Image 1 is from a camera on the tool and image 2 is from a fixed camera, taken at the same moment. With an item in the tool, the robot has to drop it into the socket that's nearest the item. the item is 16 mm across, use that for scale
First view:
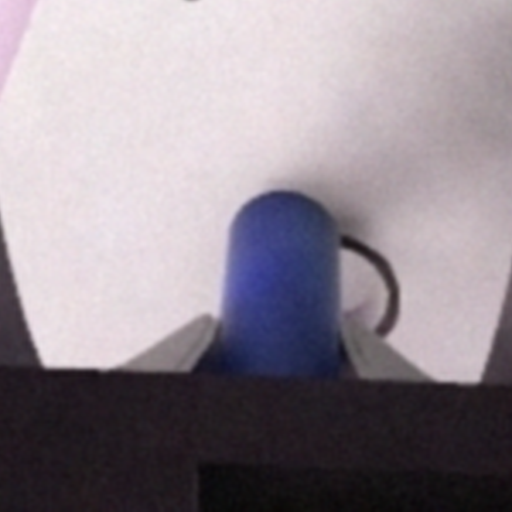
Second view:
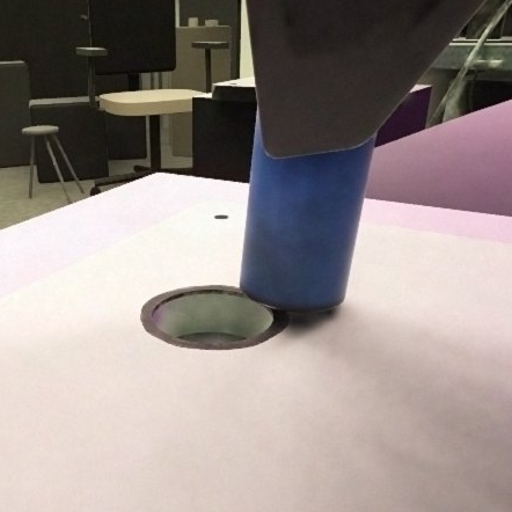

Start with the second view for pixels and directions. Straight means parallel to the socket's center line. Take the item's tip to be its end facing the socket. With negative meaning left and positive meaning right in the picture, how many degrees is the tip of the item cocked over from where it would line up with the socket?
-4°
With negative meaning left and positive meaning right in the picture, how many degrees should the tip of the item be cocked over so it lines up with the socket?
4°
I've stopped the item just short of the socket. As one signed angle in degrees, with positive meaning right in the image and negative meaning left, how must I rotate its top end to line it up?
-4°
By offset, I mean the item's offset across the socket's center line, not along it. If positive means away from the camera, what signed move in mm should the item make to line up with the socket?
-5.5 mm
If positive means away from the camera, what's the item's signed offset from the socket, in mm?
+5.5 mm
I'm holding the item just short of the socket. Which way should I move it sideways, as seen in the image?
Left.
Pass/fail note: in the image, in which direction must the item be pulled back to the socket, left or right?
Left
